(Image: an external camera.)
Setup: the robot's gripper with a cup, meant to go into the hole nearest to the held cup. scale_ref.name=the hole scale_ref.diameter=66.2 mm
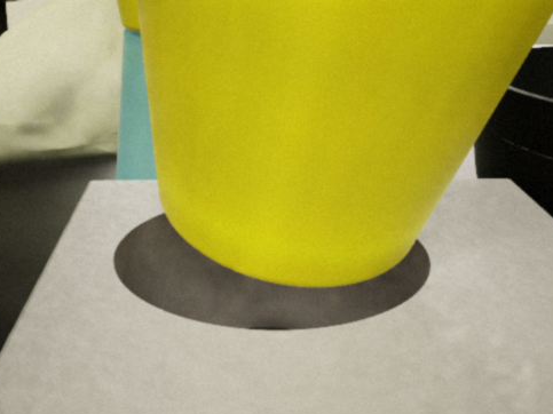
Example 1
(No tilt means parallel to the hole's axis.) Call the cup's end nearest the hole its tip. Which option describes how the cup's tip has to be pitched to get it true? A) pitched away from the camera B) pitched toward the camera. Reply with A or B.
B
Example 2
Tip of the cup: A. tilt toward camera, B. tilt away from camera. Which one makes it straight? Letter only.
A
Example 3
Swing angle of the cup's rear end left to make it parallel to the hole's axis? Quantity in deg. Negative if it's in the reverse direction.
9
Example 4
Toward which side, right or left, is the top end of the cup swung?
right
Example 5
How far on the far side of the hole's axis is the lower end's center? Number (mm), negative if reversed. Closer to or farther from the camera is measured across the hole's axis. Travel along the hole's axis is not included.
5
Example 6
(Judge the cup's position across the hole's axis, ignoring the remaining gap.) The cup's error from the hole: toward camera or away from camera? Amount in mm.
Away from camera, 5 mm.
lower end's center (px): [288, 205]
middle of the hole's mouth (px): [271, 250]
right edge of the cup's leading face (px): [412, 224]
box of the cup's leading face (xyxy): [158, 138, 413, 292]
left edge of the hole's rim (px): [116, 246]
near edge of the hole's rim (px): [267, 330]
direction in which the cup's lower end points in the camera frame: [-0.15, 0.70, 0.70]
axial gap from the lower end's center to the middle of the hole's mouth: 8 mm
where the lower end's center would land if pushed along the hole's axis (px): [286, 240]
